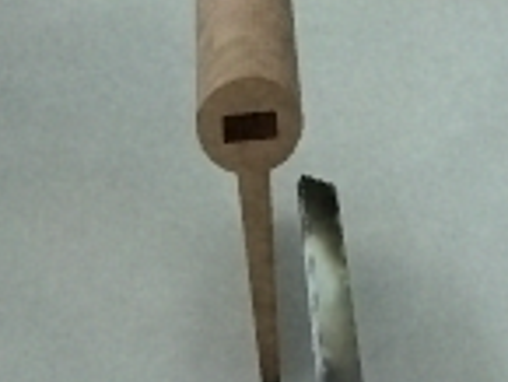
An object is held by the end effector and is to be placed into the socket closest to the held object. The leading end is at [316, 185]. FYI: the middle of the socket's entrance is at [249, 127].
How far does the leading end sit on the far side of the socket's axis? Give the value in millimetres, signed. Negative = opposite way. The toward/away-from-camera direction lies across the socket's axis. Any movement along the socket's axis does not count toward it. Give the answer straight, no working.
7.0
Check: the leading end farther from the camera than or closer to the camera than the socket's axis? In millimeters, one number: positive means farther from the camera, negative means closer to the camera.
7.0
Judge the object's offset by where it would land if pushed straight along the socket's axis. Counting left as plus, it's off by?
-9.7 mm
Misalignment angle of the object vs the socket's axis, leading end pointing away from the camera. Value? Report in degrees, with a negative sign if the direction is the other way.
0
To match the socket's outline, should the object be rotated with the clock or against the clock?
against
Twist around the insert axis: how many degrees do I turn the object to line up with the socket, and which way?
26°, counterclockwise
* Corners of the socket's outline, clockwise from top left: [220, 115], [276, 110], [278, 138], [223, 143]
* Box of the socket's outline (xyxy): [220, 110, 278, 143]
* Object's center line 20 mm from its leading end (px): [325, 255]
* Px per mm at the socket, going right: 6.4
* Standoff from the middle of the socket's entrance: 7.3 mm
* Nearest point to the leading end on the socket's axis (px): [250, 150]
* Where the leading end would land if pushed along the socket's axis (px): [314, 161]
